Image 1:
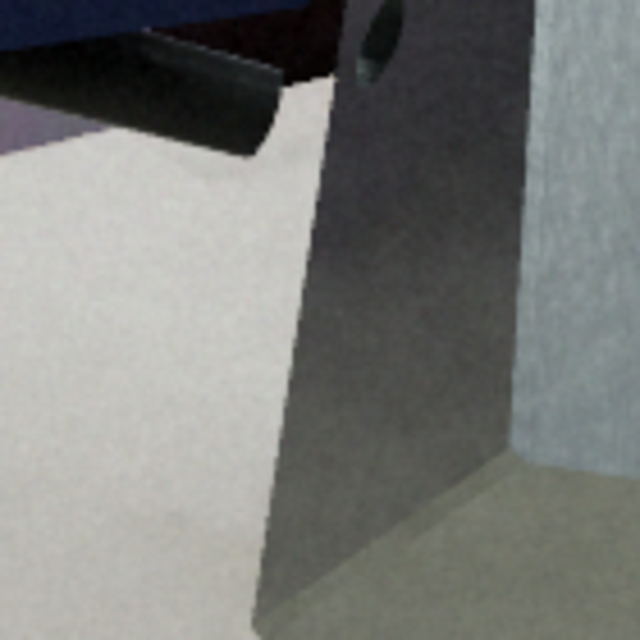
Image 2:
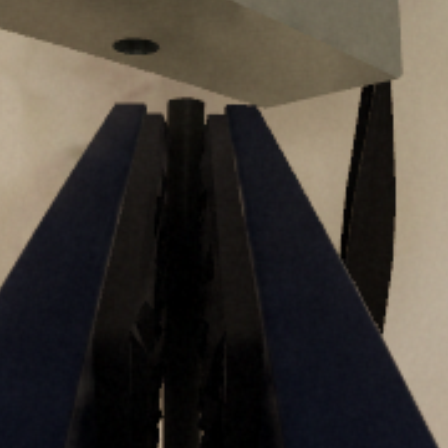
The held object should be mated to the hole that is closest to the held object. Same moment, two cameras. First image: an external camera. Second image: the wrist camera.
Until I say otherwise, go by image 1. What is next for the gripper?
Shift the held object 5.5 mm toward the top of the picture and 5.3 mm further from the camera. Then guide it straight in.
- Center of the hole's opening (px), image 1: (380, 40)
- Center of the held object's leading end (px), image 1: (262, 113)
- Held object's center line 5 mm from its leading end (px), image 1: (155, 85)
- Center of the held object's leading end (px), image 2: (186, 103)
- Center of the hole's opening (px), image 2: (136, 46)
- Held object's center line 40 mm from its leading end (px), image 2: (181, 427)
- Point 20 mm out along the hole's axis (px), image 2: (128, 208)
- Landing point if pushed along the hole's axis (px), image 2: (187, 60)
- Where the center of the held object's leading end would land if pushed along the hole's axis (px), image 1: (374, 144)
